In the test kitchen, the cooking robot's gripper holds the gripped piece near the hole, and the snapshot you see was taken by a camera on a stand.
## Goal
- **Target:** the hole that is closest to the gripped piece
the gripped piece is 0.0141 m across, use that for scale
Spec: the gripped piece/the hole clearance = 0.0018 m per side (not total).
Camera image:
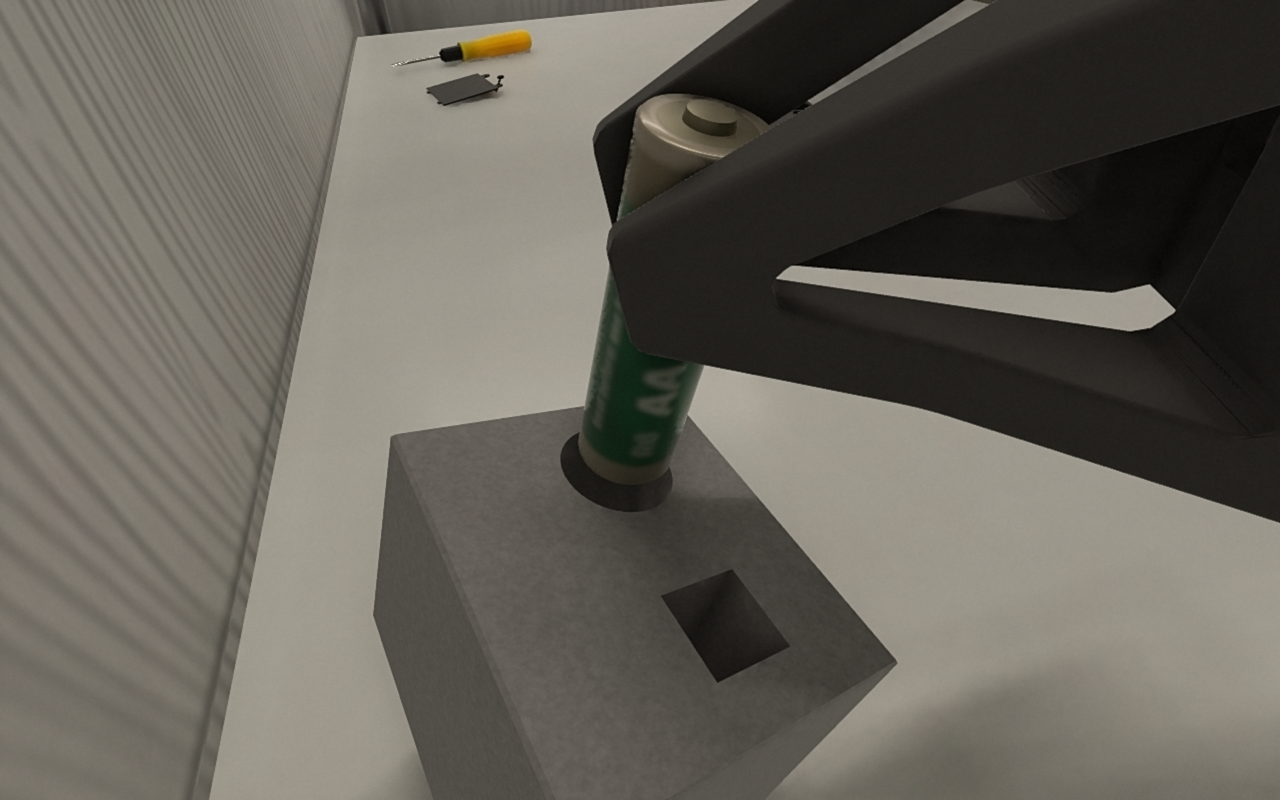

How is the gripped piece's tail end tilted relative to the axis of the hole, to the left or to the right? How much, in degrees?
4° left
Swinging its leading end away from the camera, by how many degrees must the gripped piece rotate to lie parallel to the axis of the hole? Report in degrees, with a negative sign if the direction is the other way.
-10
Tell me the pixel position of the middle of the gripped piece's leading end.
(625, 449)
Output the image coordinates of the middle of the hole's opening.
(617, 467)
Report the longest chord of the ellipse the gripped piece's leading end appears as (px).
95
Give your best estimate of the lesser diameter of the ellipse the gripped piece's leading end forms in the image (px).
72
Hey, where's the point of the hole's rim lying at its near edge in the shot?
(602, 506)
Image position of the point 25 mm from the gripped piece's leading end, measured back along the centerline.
(658, 318)
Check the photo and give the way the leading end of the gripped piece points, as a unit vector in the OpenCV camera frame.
[-0.18, 0.69, 0.70]
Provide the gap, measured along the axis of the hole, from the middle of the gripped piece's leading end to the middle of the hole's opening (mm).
3.7
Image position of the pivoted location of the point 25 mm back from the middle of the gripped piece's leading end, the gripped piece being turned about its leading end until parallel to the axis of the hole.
(680, 307)
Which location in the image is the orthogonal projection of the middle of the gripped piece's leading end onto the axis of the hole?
(624, 449)
